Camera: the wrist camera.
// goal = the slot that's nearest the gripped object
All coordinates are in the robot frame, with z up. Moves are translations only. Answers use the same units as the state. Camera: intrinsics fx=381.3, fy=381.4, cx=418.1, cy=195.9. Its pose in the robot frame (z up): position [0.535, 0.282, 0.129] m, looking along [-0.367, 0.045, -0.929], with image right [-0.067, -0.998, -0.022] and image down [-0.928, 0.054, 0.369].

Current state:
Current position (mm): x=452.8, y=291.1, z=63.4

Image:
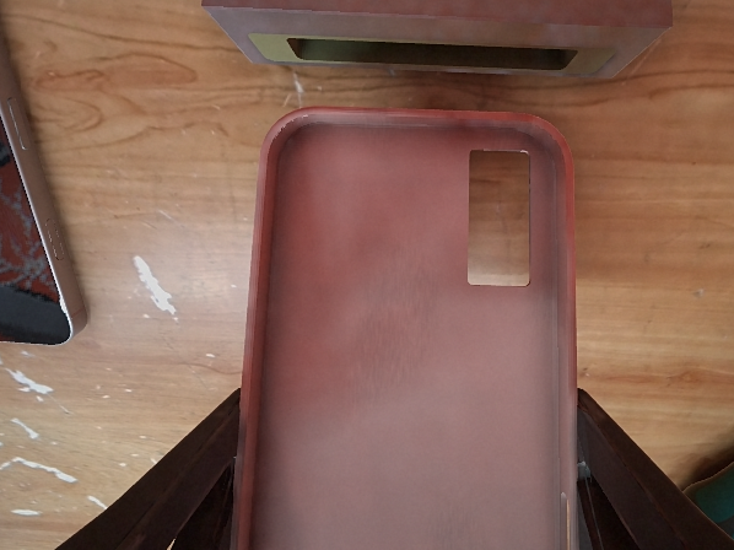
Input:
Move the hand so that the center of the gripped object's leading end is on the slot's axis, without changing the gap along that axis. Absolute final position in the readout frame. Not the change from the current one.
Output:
x=450.7, y=288.5, z=60.1
